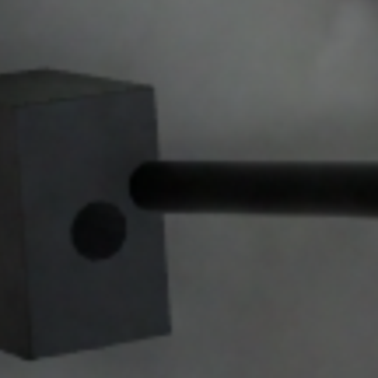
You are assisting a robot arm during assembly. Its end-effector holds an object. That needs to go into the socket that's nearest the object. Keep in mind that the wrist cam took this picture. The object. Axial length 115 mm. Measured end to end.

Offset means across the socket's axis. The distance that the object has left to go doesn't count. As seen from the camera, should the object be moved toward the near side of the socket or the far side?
near
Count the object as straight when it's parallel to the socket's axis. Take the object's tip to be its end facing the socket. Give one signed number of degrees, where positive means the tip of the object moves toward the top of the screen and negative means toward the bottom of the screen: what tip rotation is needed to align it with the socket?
6
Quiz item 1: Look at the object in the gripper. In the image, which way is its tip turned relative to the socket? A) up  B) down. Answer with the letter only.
B
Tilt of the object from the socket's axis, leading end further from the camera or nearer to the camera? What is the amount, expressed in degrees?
nearer, 1°
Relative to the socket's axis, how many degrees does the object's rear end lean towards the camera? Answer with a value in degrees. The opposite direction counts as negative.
-1
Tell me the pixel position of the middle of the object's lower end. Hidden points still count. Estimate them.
(152, 186)
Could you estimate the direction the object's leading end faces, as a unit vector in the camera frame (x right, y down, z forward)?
[-0.59, 0.11, 0.80]
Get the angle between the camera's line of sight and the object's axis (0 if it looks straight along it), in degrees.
27°
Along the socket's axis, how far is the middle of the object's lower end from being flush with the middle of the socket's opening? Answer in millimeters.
0 mm
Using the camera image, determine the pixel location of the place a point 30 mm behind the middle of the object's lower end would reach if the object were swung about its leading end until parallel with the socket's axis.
(325, 227)
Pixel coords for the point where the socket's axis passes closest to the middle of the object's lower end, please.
(100, 231)
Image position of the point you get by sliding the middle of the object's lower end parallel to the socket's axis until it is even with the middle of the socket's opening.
(150, 185)
